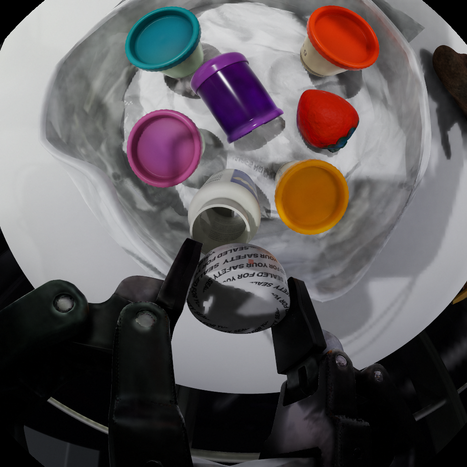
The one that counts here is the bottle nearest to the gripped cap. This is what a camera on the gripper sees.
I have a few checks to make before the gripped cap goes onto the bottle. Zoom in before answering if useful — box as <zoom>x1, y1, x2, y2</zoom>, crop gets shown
<zoom>140, 160, 320, 340</zoom>
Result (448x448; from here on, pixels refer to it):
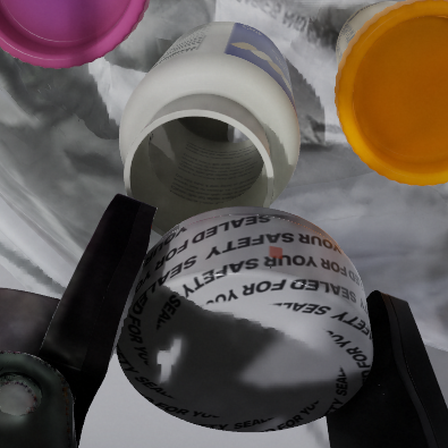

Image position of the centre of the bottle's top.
[198, 183]

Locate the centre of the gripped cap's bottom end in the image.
[248, 291]

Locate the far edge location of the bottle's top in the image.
[191, 247]

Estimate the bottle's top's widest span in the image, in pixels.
153

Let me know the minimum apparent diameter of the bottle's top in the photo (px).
136

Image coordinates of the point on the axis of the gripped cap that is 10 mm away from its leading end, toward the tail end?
[245, 333]

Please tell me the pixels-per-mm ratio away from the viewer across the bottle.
4.2

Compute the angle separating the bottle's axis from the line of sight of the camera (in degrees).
27

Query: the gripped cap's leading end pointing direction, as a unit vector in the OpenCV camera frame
[0.06, -0.52, 0.85]

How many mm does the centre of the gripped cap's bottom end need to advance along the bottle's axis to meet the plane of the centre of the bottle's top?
26 mm

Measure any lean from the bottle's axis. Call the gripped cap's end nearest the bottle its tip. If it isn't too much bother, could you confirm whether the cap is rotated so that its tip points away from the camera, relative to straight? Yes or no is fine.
No

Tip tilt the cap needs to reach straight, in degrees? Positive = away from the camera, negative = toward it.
+5°

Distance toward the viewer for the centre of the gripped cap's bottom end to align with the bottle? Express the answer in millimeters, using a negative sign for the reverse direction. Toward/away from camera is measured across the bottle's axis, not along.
+6
